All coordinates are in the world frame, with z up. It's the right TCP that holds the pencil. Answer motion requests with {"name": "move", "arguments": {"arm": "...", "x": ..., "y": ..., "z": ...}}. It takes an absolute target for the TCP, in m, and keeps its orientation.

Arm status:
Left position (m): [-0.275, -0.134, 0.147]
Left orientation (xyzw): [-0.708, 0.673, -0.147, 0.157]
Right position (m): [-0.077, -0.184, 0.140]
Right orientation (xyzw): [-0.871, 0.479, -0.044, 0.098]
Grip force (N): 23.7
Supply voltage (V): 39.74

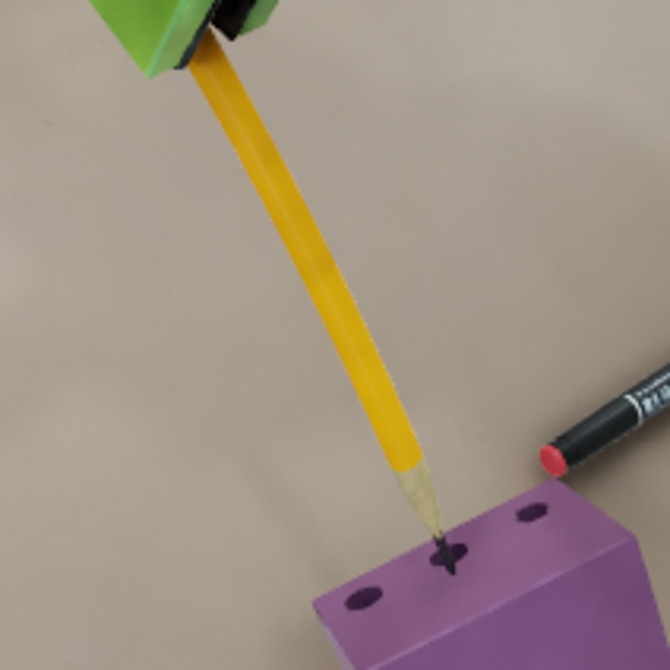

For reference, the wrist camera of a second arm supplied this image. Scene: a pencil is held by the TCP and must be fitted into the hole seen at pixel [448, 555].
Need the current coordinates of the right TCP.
[-0.077, -0.184, 0.140]
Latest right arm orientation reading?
[-0.871, 0.479, -0.044, 0.098]
